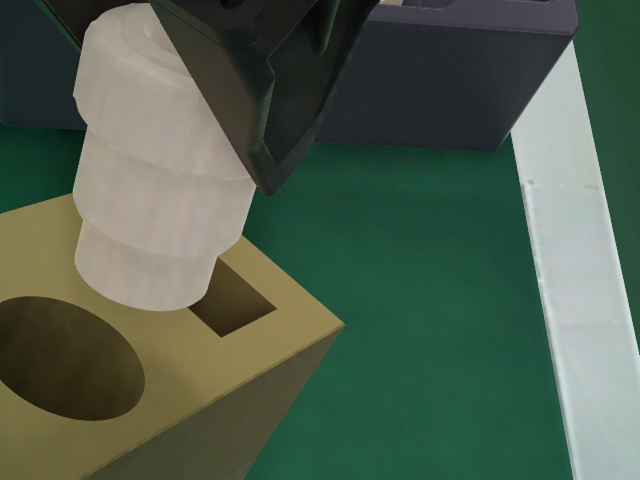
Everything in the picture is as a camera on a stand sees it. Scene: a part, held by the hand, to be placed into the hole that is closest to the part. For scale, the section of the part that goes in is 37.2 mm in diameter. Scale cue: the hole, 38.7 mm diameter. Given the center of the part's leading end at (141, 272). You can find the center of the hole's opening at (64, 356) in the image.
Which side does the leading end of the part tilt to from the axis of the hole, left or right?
right
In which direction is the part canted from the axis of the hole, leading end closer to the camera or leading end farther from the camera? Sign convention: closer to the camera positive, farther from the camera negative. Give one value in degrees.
1
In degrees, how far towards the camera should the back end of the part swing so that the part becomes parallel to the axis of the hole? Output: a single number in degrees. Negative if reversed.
1
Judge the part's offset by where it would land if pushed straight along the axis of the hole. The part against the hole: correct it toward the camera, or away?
toward the camera
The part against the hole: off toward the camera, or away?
away
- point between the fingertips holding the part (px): (201, 115)
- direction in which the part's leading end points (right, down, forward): [-0.29, 0.83, 0.47]
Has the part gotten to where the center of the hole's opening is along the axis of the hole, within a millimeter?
no
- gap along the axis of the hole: 21 mm
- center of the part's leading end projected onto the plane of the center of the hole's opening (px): (103, 342)
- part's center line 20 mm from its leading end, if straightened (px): (179, 203)
